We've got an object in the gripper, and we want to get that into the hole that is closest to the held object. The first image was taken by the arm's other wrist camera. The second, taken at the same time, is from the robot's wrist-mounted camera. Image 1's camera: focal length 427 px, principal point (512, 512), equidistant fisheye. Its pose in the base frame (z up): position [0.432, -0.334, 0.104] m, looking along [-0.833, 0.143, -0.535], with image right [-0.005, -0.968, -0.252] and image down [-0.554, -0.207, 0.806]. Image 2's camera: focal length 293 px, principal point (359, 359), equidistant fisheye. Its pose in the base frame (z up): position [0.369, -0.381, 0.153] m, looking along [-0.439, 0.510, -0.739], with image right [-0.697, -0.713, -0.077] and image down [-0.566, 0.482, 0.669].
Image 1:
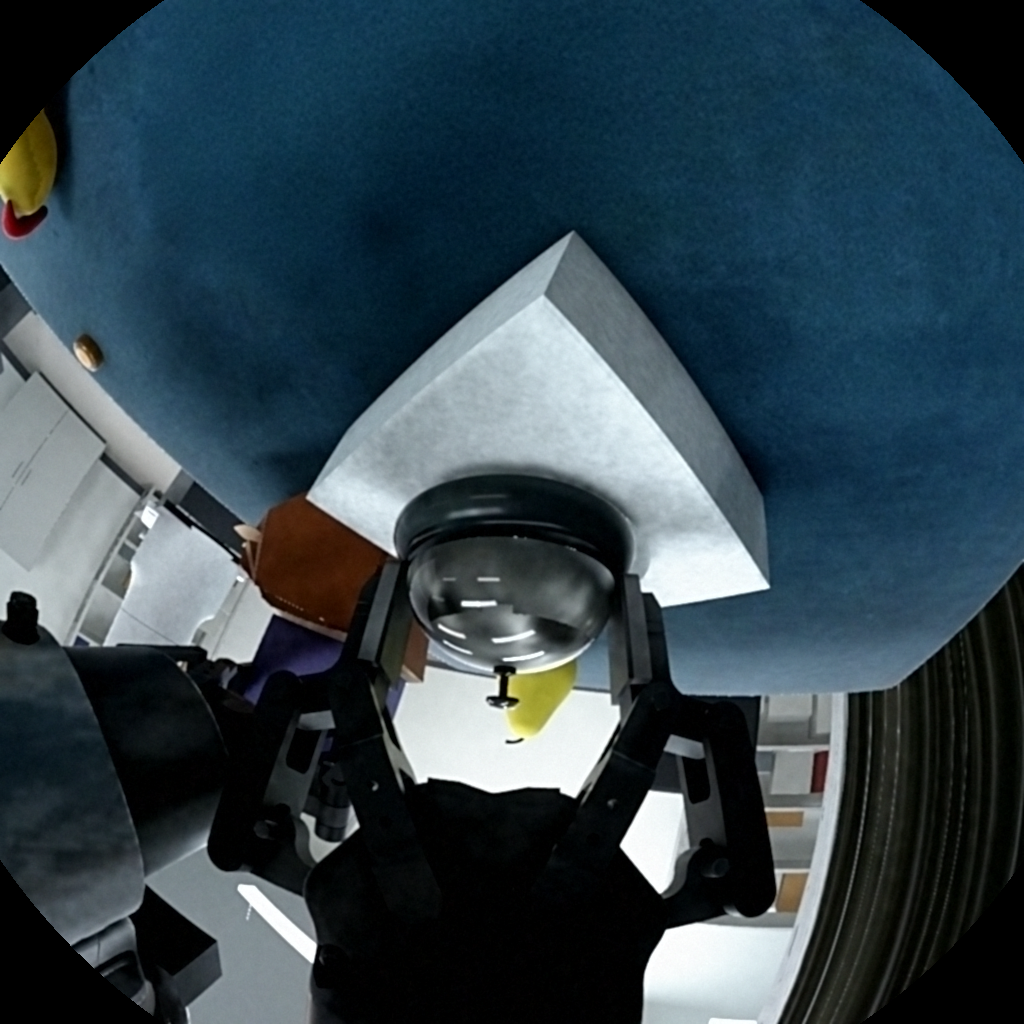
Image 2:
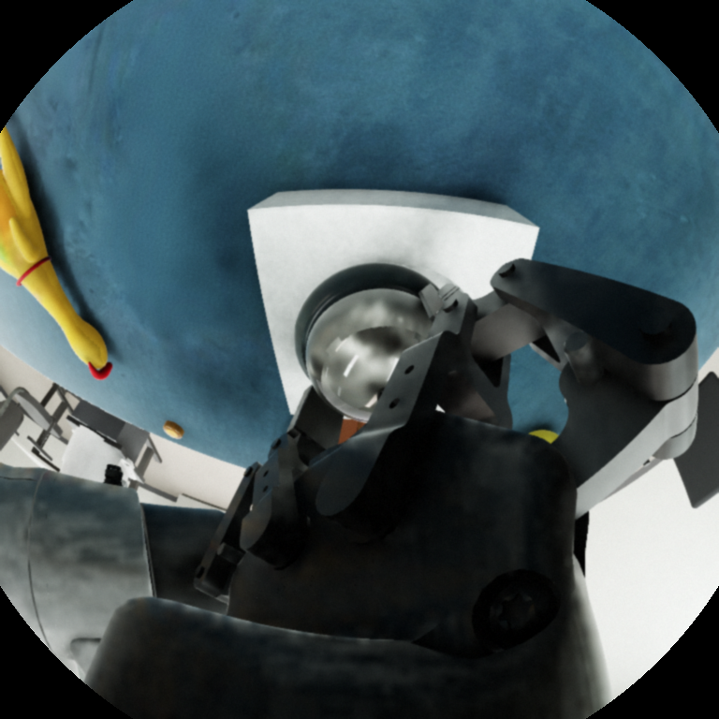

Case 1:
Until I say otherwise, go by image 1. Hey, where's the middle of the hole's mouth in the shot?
(536, 549)

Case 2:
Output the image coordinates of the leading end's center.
(513, 550)

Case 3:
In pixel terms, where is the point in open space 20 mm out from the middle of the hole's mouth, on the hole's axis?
(524, 598)

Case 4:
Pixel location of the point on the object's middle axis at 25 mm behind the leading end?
(508, 619)

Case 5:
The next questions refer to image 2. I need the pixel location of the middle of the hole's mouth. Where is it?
(399, 337)

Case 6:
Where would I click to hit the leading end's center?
(375, 340)

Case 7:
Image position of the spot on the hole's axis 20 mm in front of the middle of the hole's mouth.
(400, 363)

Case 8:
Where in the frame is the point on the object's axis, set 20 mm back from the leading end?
(379, 363)

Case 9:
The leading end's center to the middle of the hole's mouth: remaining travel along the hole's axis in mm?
8.0 mm

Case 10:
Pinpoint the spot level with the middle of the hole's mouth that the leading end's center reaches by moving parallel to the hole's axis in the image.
(376, 331)

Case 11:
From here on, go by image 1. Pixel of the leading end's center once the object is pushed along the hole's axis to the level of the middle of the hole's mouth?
(519, 530)

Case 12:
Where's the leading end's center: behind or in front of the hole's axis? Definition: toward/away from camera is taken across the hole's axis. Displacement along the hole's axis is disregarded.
In front

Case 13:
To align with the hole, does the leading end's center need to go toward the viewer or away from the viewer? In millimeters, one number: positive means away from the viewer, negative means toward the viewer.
+10.5

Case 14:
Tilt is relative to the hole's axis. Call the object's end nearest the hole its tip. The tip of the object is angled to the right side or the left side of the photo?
It is angled to the left side.

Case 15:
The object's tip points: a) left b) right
a

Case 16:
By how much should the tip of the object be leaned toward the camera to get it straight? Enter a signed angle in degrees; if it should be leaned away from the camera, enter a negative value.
2.0°

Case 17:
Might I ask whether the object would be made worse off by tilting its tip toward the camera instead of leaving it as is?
No

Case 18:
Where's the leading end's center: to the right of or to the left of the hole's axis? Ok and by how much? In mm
7.8 mm left

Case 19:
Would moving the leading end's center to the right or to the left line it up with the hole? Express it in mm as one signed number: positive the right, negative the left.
+7.8
